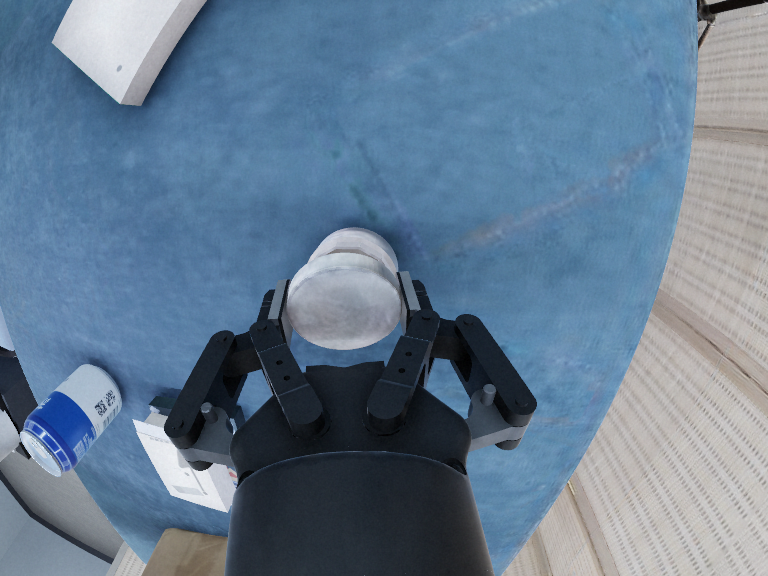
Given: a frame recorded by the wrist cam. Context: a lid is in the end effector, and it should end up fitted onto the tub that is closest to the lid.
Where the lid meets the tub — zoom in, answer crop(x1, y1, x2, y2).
crop(250, 170, 470, 390)
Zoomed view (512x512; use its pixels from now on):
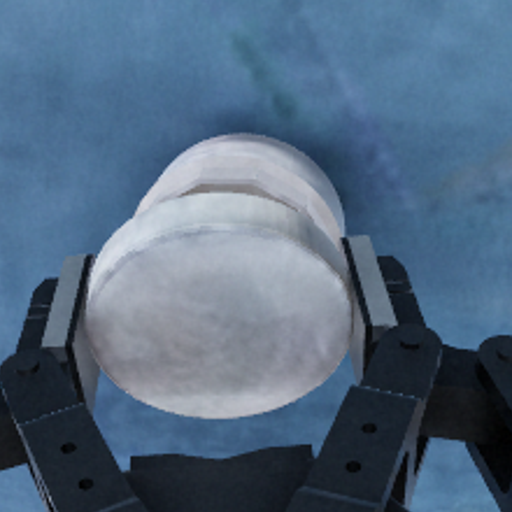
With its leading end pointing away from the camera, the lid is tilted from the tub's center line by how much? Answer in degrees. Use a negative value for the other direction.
-15
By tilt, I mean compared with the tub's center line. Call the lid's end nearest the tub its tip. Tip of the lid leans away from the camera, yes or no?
No
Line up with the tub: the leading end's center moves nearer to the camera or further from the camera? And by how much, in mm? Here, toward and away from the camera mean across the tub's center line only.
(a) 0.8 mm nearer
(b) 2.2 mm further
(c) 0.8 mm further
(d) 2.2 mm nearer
b
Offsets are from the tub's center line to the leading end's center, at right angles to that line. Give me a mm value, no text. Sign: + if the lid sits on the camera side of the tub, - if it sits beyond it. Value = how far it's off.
2.2
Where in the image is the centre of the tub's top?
(229, 278)
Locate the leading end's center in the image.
(219, 295)
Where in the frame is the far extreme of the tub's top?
(200, 367)
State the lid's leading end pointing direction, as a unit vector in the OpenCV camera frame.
[-0.10, -0.66, 0.75]
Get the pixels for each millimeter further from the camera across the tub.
3.8
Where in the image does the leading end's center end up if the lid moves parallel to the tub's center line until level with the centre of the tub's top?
(227, 269)
